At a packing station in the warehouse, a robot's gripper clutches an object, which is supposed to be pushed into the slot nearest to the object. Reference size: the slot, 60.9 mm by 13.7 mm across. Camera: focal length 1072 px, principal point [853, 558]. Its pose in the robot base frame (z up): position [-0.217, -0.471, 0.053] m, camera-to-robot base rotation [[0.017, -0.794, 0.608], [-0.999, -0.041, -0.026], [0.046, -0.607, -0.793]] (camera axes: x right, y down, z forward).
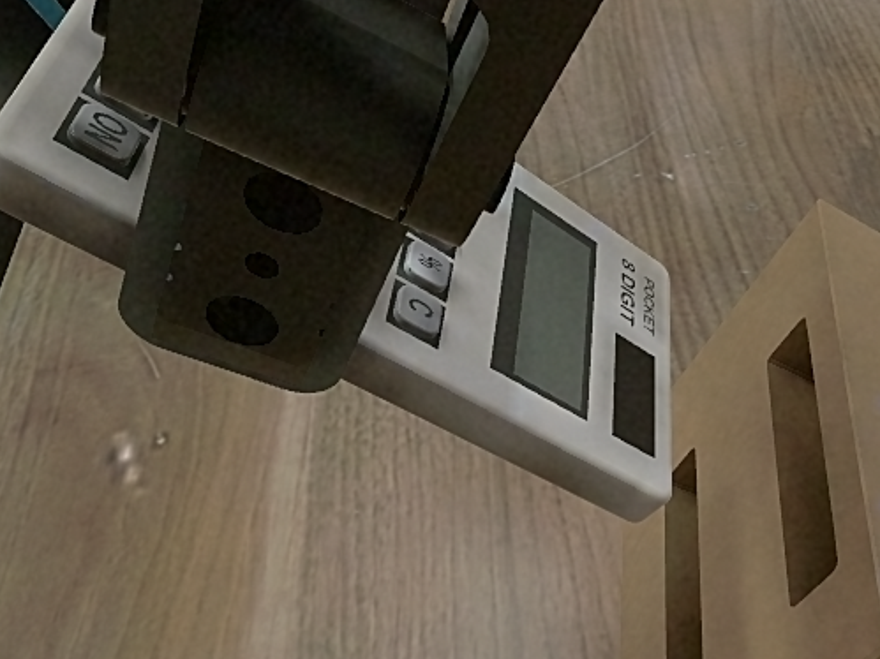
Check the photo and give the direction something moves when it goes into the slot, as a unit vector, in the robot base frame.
[0.11, -0.82, -0.56]

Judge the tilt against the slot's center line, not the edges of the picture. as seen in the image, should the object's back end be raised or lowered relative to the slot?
it should be lowered.

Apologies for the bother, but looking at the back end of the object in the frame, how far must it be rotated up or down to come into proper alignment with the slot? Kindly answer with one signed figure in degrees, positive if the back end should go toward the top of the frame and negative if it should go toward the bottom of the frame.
-8.2°

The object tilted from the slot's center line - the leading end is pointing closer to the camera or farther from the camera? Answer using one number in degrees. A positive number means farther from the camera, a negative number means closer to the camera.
+6.9

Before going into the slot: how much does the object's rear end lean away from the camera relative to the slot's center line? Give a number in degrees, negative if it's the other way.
-6.9

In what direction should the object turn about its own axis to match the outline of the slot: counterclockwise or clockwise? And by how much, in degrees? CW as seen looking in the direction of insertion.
counterclockwise, 0.3°

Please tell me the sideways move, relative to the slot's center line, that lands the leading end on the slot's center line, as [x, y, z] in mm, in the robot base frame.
[-0.3, 0.2, -0.3]

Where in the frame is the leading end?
[658, 389]

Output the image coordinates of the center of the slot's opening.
[798, 451]

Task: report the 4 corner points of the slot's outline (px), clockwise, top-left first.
[805, 313], [839, 566], [790, 611], [766, 360]

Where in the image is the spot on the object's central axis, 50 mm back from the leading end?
[365, 208]

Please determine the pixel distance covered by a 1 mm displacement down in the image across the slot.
5.6

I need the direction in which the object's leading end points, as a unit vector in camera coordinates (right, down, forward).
[0.67, 0.39, 0.63]

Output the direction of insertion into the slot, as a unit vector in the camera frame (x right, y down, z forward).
[0.80, 0.29, 0.53]

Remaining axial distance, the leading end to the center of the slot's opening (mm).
28 mm

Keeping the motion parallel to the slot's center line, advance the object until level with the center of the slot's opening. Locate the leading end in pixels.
[799, 448]

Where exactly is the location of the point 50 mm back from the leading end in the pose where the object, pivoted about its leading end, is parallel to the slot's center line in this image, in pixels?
[336, 254]
